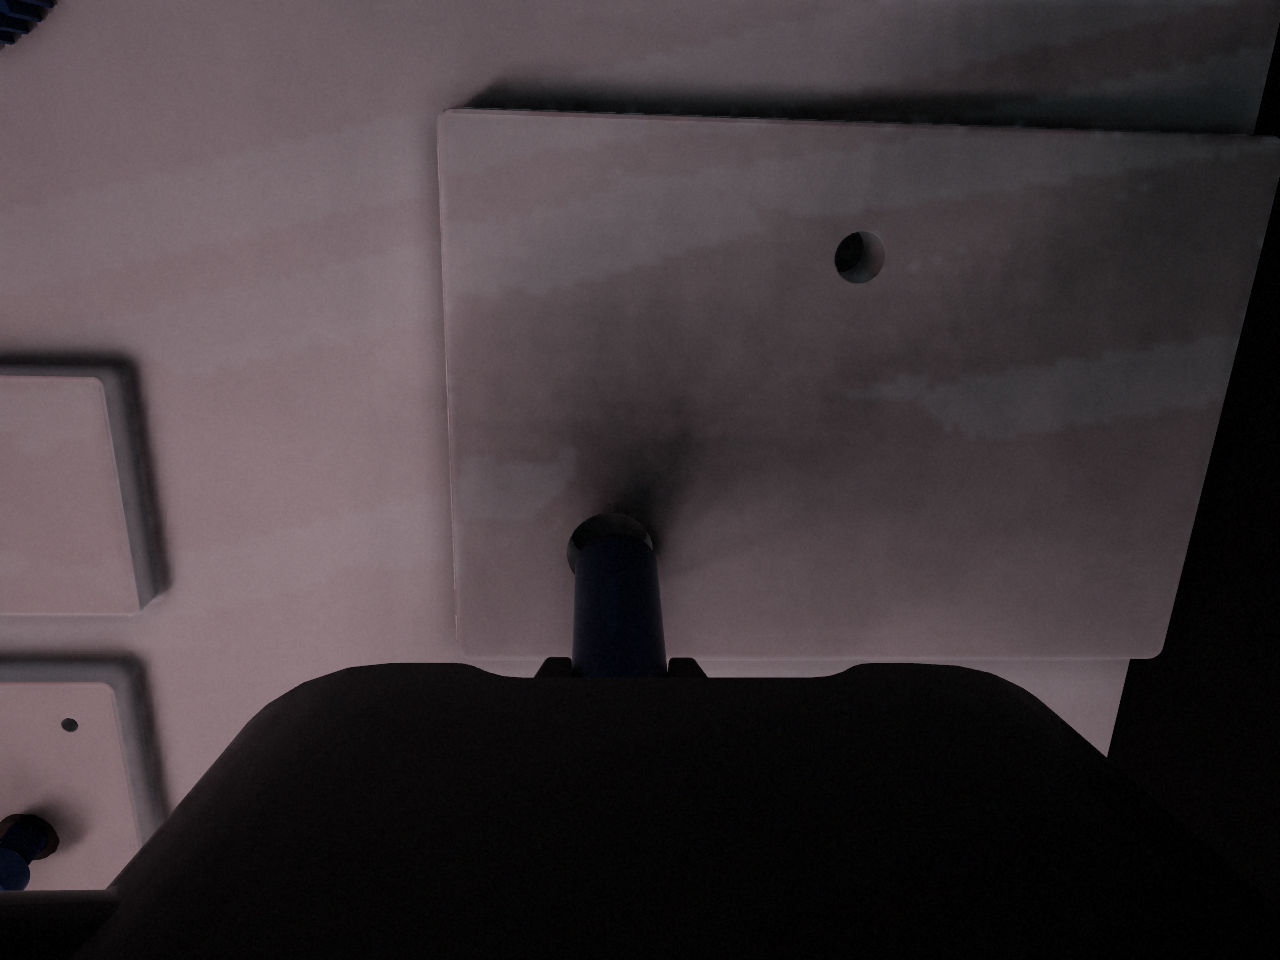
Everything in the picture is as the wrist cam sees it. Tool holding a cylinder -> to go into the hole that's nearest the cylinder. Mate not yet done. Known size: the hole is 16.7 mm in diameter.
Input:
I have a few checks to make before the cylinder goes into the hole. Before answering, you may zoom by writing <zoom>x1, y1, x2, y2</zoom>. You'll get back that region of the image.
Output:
<zoom>500, 450, 720, 670</zoom>
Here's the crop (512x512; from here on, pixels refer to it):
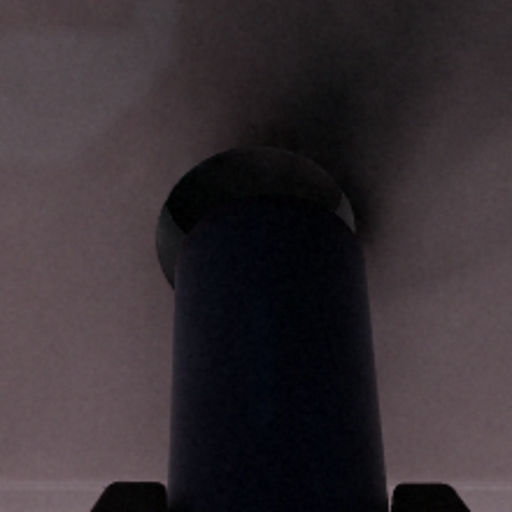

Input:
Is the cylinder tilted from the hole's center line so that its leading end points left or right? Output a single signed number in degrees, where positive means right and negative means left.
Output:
1.2

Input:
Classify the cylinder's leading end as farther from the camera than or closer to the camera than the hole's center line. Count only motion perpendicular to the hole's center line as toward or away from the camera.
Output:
Farther

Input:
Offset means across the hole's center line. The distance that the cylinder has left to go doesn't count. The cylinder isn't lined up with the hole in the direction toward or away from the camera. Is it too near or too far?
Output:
Too far

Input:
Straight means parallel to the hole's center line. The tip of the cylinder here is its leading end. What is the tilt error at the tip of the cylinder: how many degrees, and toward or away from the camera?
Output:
9.8° toward the camera

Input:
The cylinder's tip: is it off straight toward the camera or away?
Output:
Toward, by 9.8°.

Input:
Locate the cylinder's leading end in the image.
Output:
x=270, y=270

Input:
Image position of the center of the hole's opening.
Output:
x=256, y=239

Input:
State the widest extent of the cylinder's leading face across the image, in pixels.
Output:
190 px

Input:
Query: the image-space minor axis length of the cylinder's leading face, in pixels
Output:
156 px

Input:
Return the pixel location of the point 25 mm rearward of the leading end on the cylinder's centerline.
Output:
x=276, y=463

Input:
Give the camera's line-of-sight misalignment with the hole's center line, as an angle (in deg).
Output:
24.3°

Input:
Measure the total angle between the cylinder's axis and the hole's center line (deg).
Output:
9.8°
